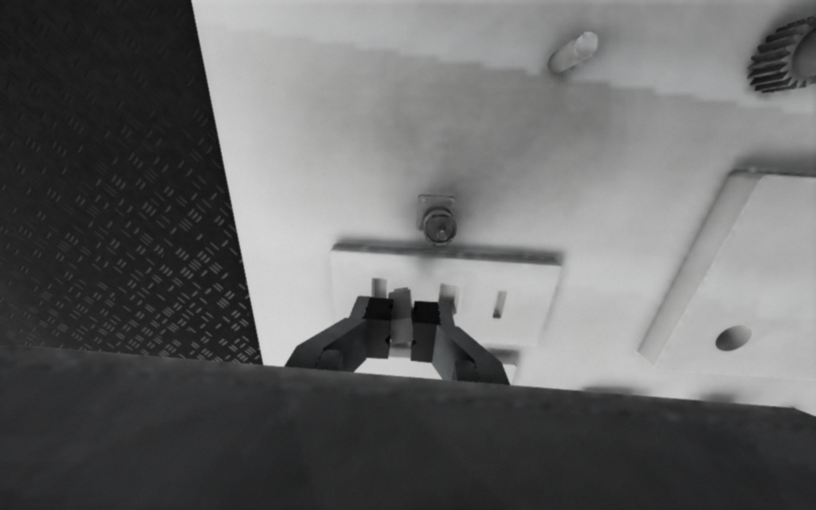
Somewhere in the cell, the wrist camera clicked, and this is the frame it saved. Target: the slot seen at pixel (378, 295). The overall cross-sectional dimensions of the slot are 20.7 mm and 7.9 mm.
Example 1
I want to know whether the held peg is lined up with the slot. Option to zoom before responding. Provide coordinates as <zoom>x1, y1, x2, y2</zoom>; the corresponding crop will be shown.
<zoom>330, 230, 460, 360</zoom>
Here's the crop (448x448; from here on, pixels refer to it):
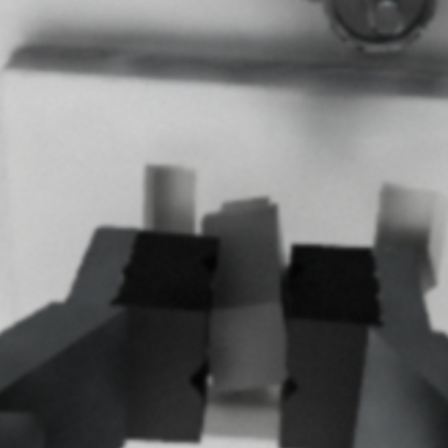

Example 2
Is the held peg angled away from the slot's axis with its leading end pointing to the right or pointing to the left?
right

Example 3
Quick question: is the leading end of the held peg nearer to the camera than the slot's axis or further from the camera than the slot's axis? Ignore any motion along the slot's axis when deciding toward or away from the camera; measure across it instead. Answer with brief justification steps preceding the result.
Leading end at [255, 262], slot at [169, 225]
Gap along the axis ≈ 14.9 mm
Pushed straight in, it lands at [259, 207]
Its miss has a component of 30.9 px nearer to the camera
Scale that way ≈ 5.65 px/mm
Offset = 30.9 / 5.65 = 5.5 mm
Answer: nearer

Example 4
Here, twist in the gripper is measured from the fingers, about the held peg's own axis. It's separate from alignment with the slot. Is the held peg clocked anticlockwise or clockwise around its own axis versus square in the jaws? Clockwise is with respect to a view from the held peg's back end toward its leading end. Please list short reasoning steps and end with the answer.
Across its leading end, its midline runs from [232, 265] to [279, 259]
Square in the fingers, that would run from [232, 260] to [279, 264]
So it's rolled about 13° anticlockwise
Answer: anticlockwise

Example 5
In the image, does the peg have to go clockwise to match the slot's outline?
Yes.

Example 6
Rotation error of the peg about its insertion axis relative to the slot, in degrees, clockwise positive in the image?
-13

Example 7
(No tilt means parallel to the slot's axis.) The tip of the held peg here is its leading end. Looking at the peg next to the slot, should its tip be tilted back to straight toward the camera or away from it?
Its tip should be tilted back toward the camera.

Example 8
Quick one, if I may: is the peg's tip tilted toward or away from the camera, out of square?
Away

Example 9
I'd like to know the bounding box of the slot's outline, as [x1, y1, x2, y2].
[142, 163, 197, 282]

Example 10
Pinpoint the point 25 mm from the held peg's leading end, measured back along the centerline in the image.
[247, 345]

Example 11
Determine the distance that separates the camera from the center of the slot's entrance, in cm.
14.0 cm

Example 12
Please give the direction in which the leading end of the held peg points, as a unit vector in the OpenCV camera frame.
[0.02, -0.16, 0.99]
